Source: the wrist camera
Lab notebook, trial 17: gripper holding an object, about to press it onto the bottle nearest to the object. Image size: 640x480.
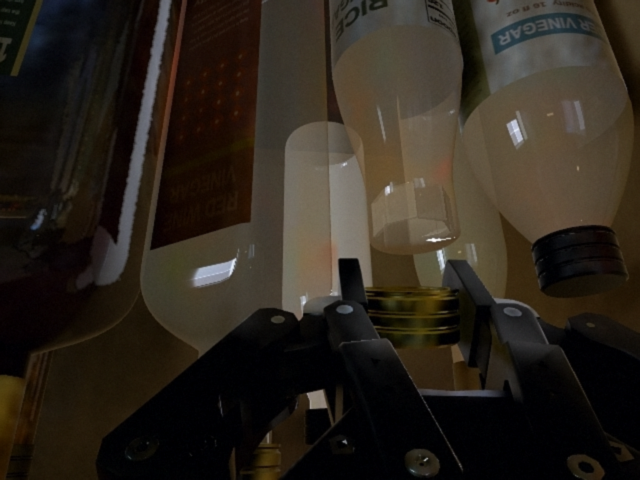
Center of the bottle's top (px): [414, 237]
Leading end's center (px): [407, 288]
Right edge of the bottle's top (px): [461, 232]
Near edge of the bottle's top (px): [412, 217]
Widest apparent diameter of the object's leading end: 102 px
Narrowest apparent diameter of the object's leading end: 5 px
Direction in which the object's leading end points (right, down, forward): [0.00, -1.00, 0.05]
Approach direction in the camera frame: [-0.02, -0.91, 0.42]
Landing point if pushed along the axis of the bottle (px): [402, 238]
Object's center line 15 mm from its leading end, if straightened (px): [411, 331]
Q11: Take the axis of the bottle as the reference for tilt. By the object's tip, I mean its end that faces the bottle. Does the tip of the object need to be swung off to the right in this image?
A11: No.
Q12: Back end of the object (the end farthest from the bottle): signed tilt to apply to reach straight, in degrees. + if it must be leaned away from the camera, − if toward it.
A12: -21°
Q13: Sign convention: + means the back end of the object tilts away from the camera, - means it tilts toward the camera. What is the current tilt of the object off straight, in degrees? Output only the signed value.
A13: +21
